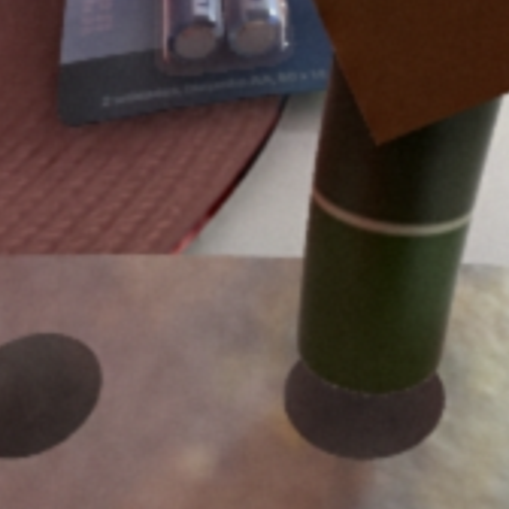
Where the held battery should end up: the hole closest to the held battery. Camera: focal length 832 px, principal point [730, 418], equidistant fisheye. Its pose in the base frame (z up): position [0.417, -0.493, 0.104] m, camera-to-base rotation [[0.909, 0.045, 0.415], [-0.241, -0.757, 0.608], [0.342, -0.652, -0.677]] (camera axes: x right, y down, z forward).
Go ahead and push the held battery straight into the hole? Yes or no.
No. Tilt the held battery's upper end 4° left and 9° towards the camera, pivoting on its lower end. Then slide it straight in.
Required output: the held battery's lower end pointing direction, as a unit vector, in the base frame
[-0.06, -0.15, -0.99]
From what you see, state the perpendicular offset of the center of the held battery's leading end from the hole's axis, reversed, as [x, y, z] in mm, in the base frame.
[-0.2, -0.7, 0.0]
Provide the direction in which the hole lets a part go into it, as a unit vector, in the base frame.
[0.00, 0.00, -1.00]
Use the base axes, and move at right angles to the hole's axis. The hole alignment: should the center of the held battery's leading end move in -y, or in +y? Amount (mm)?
-y, 0.7 mm
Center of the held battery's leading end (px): [367, 362]
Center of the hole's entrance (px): [364, 393]
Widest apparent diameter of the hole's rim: 162 px
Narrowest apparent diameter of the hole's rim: 123 px
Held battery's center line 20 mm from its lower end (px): [398, 170]
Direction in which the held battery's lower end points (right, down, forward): [-0.35, 0.76, 0.55]
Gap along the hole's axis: 3.7 mm
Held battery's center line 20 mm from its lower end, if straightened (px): [381, 186]
